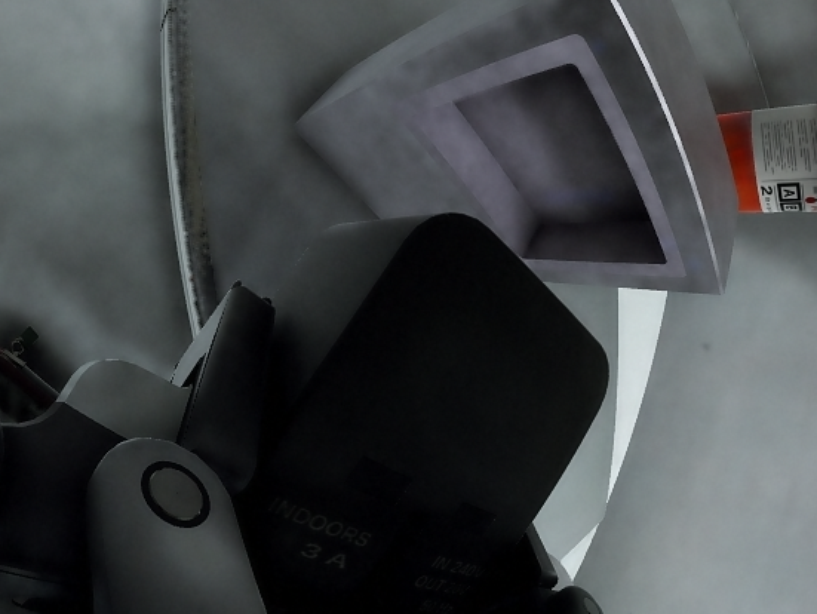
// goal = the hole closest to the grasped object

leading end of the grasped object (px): [477, 282]
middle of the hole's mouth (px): [543, 186]
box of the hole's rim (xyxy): [410, 62, 668, 264]
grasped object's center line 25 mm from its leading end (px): [401, 401]
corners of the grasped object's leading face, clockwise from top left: [354, 218], [473, 203], [616, 357], [478, 322]
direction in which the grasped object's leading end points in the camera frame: [0.55, -0.80, 0.22]
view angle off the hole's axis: 52 degrees
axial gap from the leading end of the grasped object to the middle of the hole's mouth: 26.6 mm
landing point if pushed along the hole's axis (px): [534, 180]
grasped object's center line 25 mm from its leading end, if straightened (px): [404, 402]

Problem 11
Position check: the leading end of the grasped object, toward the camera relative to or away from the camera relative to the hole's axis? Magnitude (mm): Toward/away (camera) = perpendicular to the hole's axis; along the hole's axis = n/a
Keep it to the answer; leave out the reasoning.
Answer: 0.4 mm toward

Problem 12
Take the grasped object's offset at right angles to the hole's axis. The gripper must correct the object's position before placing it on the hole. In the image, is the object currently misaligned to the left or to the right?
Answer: To the left

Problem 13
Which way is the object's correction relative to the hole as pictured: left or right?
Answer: Right

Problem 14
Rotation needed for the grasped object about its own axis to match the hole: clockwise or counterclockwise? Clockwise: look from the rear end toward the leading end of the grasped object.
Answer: clockwise

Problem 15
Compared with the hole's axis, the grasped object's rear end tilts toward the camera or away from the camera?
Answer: away

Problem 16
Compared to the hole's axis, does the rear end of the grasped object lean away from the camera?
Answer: yes

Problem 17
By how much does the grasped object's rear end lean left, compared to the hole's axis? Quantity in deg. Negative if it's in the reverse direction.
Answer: +1
